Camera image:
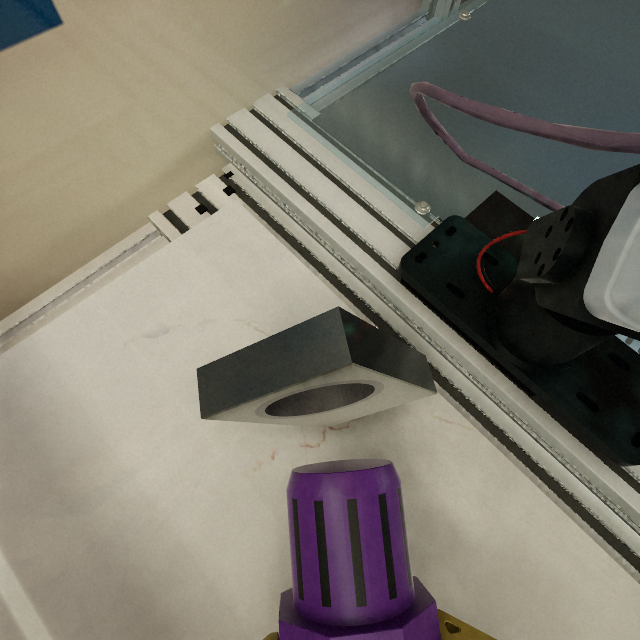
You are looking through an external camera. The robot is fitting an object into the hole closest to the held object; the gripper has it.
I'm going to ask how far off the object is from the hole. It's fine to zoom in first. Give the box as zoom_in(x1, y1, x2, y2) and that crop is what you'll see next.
zoom_in(210, 260, 590, 640)
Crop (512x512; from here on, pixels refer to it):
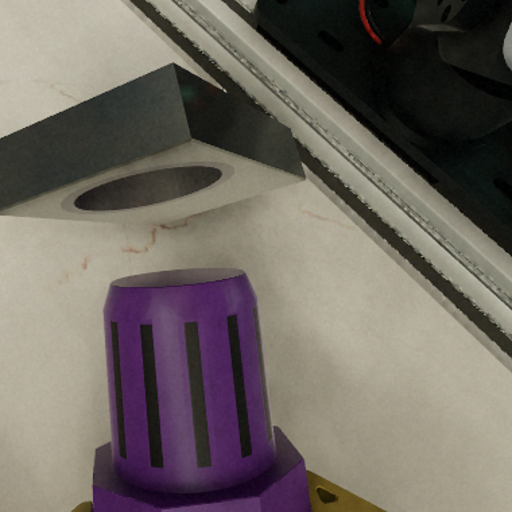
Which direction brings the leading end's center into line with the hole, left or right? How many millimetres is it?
3.7 mm left
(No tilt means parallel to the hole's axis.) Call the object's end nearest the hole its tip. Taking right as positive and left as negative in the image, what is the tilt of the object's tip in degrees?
7°
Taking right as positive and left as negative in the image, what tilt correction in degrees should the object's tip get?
-7°
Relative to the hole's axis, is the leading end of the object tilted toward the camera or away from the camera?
toward
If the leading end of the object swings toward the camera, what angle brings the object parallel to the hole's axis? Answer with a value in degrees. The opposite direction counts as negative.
-10
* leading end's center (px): (177, 276)
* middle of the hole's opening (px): (148, 190)
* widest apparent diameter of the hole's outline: 151 px
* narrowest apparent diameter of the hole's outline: 33 px
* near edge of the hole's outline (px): (144, 172)
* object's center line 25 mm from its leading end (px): (184, 355)
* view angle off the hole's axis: 78 degrees
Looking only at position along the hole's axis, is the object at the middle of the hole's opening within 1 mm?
no
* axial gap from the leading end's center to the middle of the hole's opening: 30.4 mm
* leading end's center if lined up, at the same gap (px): (166, 278)
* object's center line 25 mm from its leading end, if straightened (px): (194, 356)
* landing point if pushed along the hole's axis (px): (159, 189)
